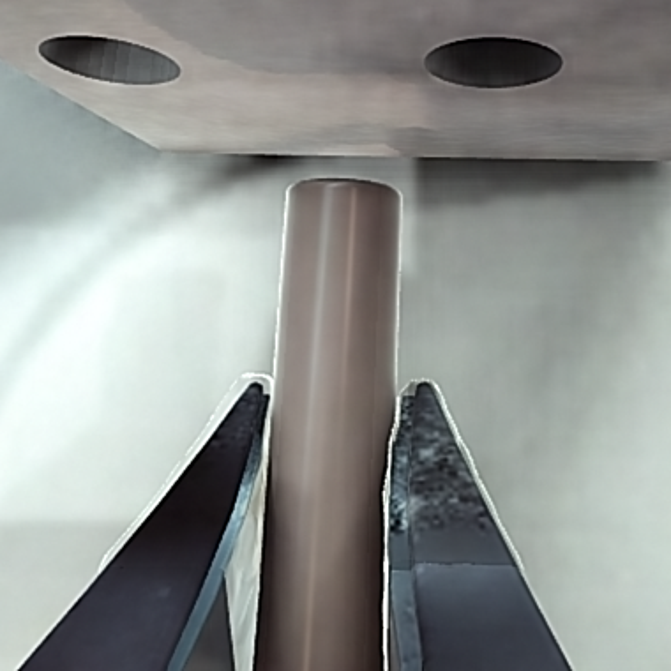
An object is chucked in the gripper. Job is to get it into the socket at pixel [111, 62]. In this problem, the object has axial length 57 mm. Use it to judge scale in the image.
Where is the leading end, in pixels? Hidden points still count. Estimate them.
[345, 189]
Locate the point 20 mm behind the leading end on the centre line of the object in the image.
[335, 395]
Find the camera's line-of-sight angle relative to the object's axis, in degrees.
81
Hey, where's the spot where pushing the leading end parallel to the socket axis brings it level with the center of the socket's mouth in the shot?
[351, 81]
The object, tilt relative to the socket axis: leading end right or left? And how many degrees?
1 degree left
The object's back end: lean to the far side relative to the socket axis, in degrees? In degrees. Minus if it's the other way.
0
